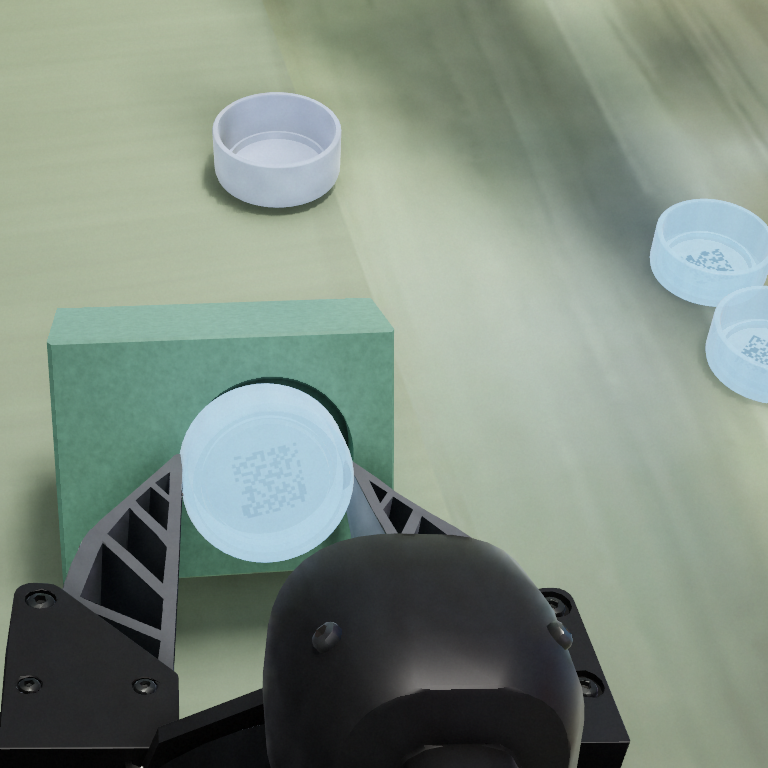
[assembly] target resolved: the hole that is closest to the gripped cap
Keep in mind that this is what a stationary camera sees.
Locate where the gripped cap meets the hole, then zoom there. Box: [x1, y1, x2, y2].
[70, 270, 420, 620]
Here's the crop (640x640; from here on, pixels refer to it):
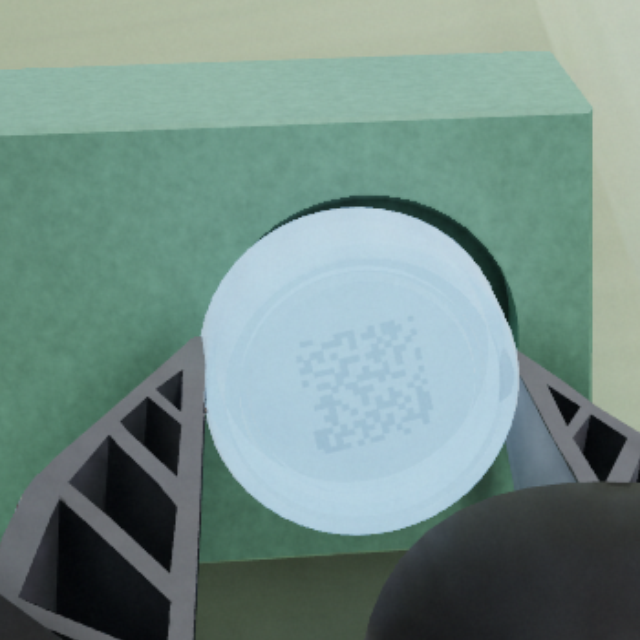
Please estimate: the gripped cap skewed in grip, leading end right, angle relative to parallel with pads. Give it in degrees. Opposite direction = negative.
0
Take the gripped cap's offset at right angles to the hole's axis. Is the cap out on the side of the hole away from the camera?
No
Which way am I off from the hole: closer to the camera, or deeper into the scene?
Closer to the camera.
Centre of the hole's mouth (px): (366, 343)
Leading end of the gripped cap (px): (353, 353)
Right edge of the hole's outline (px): (515, 305)
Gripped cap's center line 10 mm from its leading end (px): (362, 385)
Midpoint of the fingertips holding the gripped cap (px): (354, 360)
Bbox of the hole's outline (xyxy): [211, 195, 518, 487]
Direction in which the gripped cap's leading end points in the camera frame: [-0.18, -0.27, 0.95]
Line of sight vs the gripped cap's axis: 20°
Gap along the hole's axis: 3.8 mm
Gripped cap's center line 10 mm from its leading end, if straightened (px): (360, 384)
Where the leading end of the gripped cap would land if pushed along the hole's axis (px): (350, 342)
